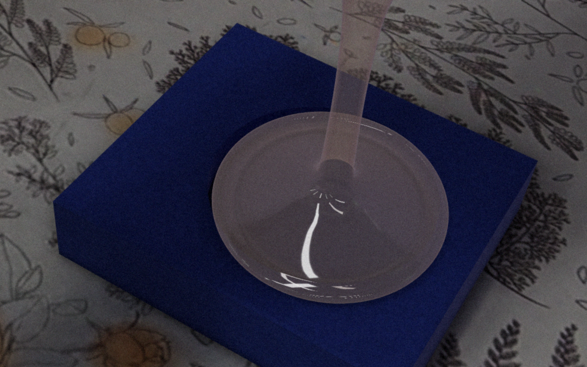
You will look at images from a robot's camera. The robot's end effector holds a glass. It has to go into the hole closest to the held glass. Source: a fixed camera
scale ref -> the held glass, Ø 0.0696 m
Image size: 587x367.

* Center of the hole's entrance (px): [324, 188]
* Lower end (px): [330, 204]
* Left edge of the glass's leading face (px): [214, 184]
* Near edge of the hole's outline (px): [307, 280]
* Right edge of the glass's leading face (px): [447, 224]
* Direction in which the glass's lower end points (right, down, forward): [-0.07, 0.62, 0.78]
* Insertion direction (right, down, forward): [-0.09, 0.66, 0.74]
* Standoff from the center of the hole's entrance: 3.5 mm
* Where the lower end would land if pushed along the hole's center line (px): [328, 212]
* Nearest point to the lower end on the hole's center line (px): [325, 180]
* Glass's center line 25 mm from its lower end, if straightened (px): [340, 145]
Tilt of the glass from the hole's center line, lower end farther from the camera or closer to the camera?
Farther
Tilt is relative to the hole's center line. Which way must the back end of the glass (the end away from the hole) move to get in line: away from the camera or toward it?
Away from the camera
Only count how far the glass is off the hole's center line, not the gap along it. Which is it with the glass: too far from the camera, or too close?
Too close to the camera, 9.0 mm.
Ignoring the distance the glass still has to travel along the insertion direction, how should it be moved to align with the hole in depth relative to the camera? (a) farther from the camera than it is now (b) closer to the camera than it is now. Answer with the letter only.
a
